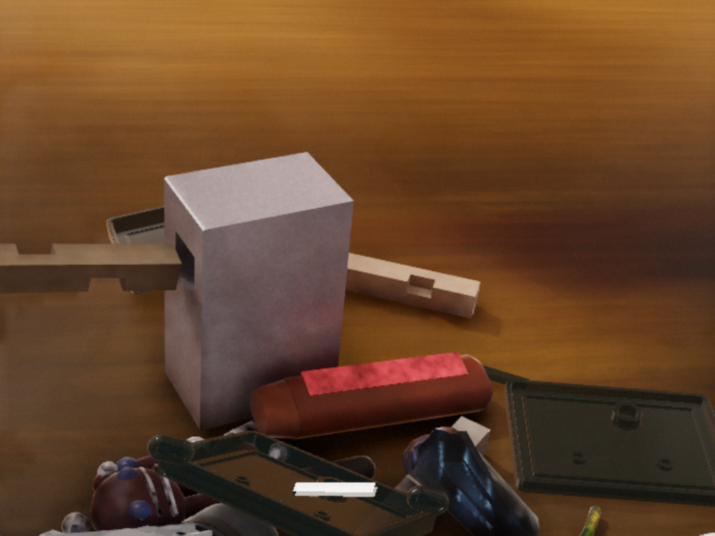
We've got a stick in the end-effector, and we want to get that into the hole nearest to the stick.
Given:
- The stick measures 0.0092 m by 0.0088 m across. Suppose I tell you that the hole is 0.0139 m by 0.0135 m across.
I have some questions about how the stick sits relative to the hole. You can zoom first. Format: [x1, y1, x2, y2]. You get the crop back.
[10, 170, 220, 380]
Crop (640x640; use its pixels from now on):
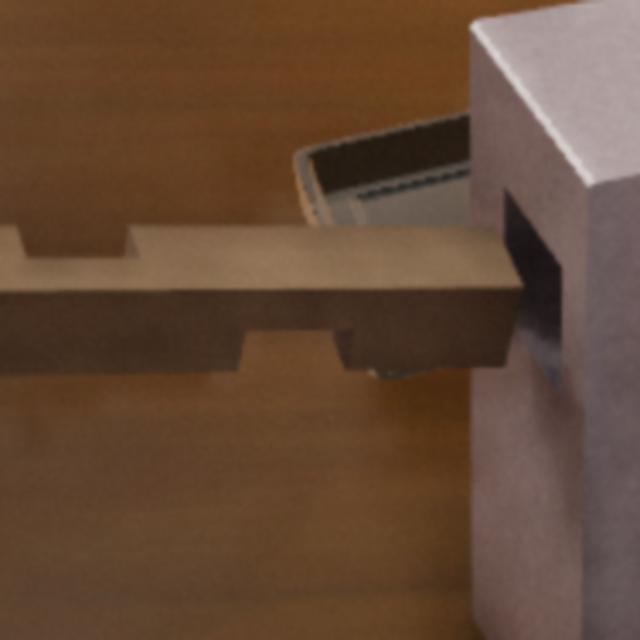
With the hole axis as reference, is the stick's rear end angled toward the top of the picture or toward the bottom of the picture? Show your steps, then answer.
Leading end at (500, 296)
30 mm back along its center line: (163, 299)
If it were straight, that would be at (167, 365)
The difference has a component of 65.0 px toward the top of the picture
At about 11.75 px/mm, that's 65.0 / 11.75 = 5.5 mm
Its rear end leans asin(5.5 / 30) = 11° that way, so its leading end points toward the bottom of the picture
Final answer: up
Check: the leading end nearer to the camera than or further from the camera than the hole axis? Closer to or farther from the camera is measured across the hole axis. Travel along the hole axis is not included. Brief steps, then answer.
Leading end at (500, 296), hole at (532, 290)
Gap along the axis ≈ 2.1 mm
Pushed straight in, it lands at (522, 292)
Its miss has a component of 10.3 px further from the camera
Scale that way ≈ 3.41 px/mm
Offset = 10.3 / 3.41 = 3.0 mm
Final answer: further
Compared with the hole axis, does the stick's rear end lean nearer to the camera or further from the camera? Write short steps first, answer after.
If it were straight, the stick would be seen about 73° from end-on
It's seen about 71° from end-on
Its rear end leans 73 - 71 = 2° nearer to the camera, so its leading end points further from the camera
Final answer: nearer
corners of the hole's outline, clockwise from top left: (504, 186), (562, 267), (560, 396), (504, 313)
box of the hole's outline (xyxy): [504, 186, 562, 396]
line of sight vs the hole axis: 73 degrees
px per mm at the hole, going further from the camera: 3.4
